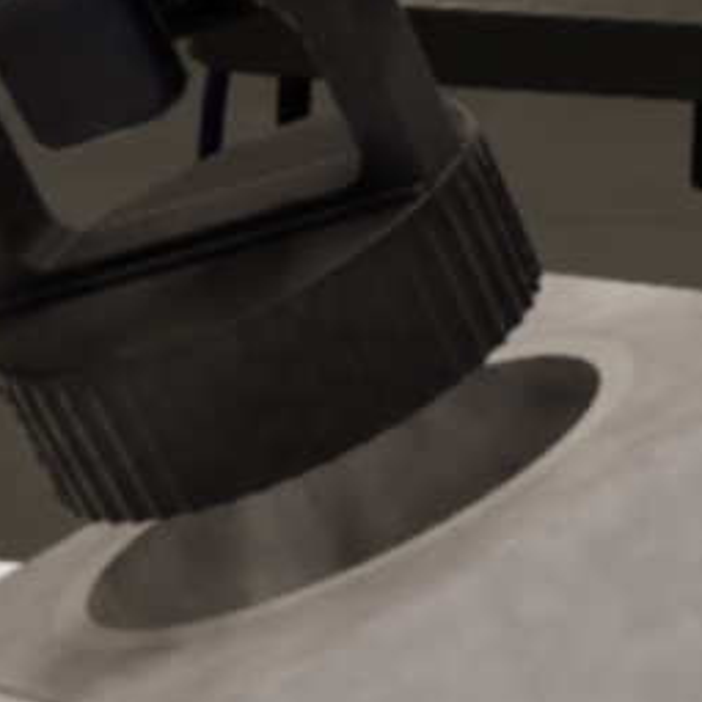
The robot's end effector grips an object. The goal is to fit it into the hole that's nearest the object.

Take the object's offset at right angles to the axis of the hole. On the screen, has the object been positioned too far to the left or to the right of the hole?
It has been positioned too far to the right.
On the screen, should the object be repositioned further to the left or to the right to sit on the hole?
It should be repositioned further to the left.
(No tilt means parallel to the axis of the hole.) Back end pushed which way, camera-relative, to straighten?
Away from the camera.
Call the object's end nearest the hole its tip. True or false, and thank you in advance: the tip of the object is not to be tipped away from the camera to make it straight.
True
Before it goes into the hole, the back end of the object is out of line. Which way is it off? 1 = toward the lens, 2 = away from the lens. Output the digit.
1
